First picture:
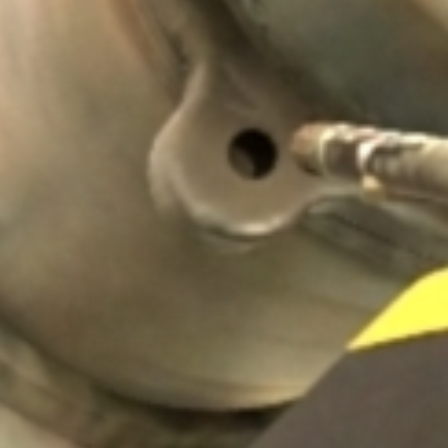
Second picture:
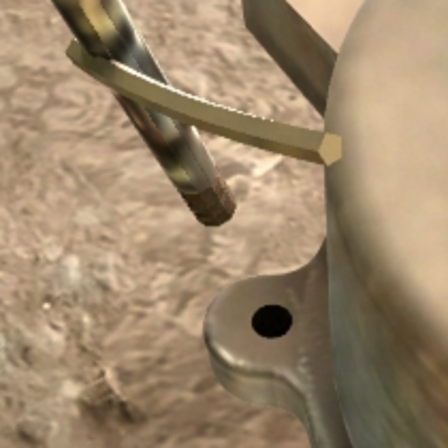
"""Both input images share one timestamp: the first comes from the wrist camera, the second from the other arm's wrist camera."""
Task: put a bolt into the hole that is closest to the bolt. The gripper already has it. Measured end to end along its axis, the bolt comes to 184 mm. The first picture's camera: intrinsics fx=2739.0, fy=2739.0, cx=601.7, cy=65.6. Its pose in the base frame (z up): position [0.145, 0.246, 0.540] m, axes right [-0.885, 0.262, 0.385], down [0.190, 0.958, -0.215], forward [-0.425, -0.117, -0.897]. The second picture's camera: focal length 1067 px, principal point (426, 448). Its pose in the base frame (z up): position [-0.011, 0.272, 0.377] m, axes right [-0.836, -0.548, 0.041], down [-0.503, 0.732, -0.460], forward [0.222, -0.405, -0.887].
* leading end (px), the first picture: (314, 148)
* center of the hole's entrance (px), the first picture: (252, 154)
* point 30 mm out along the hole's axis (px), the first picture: (332, 99)
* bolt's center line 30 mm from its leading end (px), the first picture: (401, 163)
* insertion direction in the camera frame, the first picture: [-0.39, 0.22, 0.90]
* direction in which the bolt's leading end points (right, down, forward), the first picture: [-0.36, -0.02, 0.93]
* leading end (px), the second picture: (216, 210)
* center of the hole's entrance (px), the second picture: (271, 321)
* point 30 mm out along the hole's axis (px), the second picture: (249, 179)
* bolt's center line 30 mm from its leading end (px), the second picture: (111, 40)
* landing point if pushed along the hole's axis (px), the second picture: (242, 334)
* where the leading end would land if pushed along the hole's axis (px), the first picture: (244, 194)

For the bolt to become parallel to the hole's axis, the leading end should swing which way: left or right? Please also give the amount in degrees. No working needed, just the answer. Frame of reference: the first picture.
left, 1°

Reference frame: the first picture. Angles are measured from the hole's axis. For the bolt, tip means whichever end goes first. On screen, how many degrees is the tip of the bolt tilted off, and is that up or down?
13°, up

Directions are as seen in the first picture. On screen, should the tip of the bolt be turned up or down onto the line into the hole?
down

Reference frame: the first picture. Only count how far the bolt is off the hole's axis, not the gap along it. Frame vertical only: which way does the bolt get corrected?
Toward the top

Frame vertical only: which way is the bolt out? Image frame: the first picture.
Toward the bottom

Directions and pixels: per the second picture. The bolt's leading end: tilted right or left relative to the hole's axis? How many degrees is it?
right, 12°

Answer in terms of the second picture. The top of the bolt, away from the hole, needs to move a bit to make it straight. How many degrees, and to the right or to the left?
12° to the right
